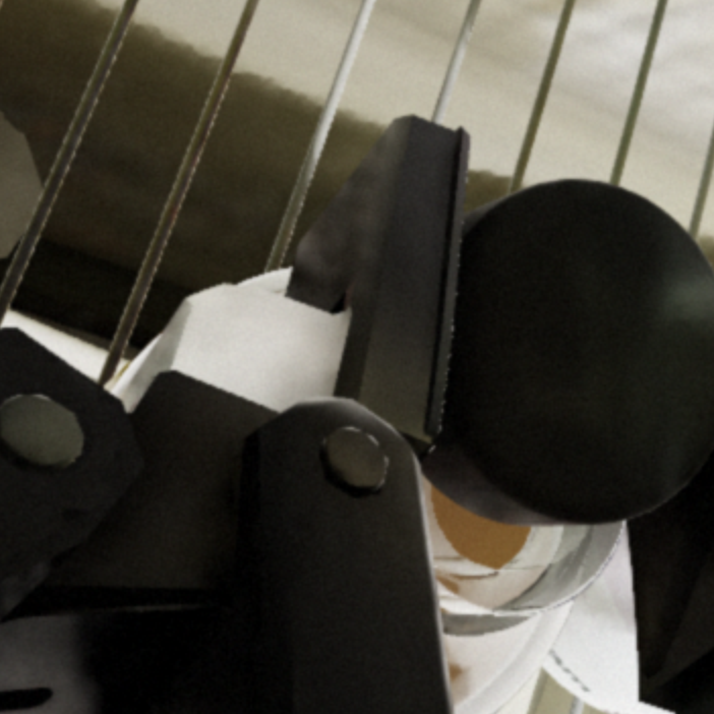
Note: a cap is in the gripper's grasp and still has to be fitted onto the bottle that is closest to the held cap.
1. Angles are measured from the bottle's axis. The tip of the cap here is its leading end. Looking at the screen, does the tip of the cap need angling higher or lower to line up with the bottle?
Lower

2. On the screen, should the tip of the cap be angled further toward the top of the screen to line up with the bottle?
No

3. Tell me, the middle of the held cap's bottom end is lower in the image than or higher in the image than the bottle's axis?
Higher

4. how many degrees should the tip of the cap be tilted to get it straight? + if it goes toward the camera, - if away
-2.7°

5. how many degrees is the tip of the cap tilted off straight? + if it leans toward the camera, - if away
+2.7°

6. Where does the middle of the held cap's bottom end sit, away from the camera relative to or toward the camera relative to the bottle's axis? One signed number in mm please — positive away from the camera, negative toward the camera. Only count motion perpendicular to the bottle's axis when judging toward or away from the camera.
-1.0
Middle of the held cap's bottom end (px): (532, 360)
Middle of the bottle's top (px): (524, 487)
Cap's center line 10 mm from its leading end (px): (584, 349)
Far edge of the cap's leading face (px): (666, 336)
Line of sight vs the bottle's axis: 23.3°
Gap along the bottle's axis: 9.8 mm
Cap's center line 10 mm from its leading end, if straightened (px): (578, 346)
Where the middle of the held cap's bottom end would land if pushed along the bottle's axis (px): (492, 372)
